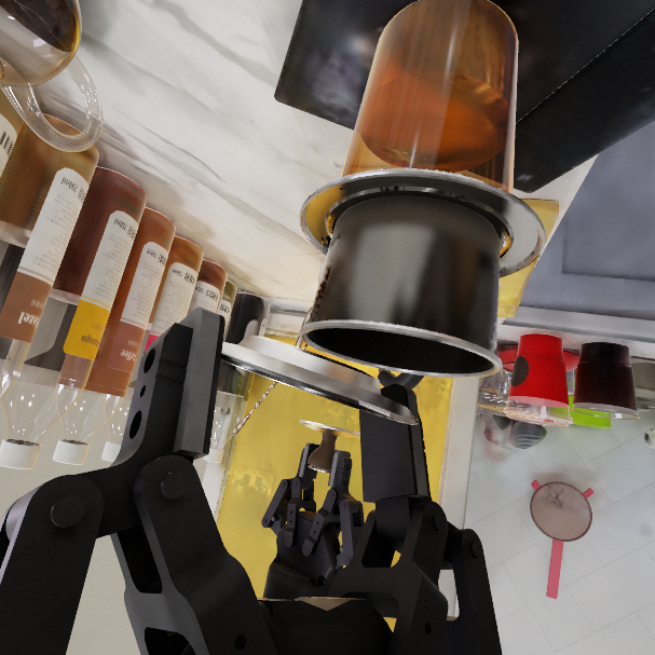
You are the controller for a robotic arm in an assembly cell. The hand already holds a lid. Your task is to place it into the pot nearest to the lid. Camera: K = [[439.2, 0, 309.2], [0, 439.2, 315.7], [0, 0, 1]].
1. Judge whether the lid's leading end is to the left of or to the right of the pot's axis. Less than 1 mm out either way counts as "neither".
left
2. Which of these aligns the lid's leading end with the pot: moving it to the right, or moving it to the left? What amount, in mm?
right, 27.5 mm
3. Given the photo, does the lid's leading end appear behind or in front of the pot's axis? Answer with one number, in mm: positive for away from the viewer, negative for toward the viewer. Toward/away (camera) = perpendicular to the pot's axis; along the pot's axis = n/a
-29.0
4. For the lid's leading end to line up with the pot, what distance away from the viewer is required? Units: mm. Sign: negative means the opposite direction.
29.0
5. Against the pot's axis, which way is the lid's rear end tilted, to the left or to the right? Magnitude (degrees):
left, 8°
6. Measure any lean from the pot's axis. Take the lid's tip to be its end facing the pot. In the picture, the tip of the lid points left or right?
right
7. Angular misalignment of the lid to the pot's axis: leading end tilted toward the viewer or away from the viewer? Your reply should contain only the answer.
toward
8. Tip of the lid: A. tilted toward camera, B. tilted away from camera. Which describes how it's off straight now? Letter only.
A
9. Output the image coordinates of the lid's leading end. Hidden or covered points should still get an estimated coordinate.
(313, 354)
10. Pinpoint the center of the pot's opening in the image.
(395, 355)
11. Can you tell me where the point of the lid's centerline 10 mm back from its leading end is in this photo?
(303, 384)
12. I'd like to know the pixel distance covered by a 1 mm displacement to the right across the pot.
2.7
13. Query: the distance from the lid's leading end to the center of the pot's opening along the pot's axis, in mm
10.1 mm
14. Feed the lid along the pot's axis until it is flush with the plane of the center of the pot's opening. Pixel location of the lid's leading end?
(320, 324)
